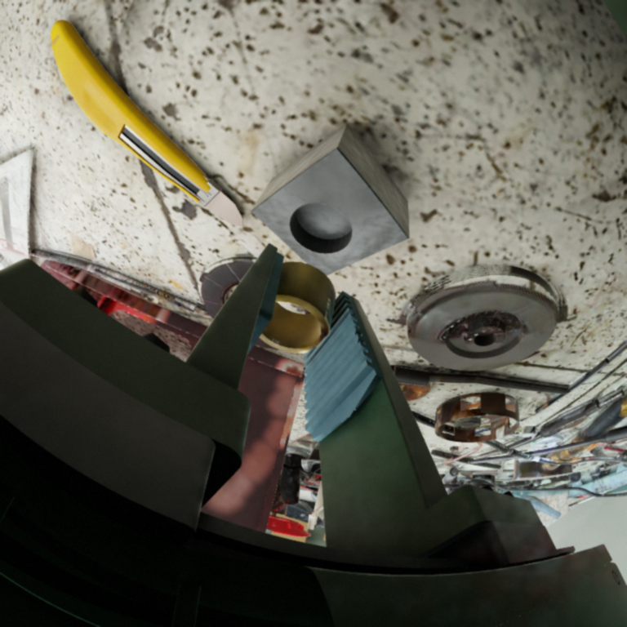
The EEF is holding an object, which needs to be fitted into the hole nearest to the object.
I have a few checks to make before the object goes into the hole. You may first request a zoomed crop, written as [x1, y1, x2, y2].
[180, 160, 420, 400]
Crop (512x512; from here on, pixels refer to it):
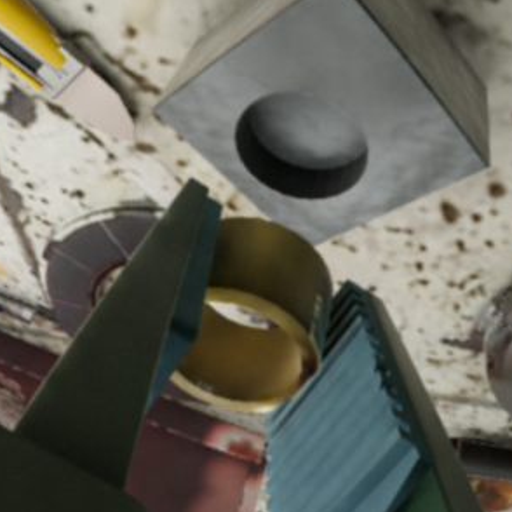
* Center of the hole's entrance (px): (301, 148)
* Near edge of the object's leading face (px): (274, 220)
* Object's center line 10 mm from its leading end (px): (241, 323)
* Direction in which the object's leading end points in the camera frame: [0.17, -0.68, 0.71]
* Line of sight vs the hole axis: 38.5°
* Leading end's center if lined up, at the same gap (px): (258, 282)
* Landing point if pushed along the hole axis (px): (297, 148)
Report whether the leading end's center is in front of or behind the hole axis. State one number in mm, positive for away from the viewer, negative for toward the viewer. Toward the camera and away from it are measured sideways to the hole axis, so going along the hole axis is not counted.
0.3
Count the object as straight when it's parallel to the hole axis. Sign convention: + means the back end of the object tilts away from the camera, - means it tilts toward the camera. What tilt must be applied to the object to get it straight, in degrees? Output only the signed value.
+9.5
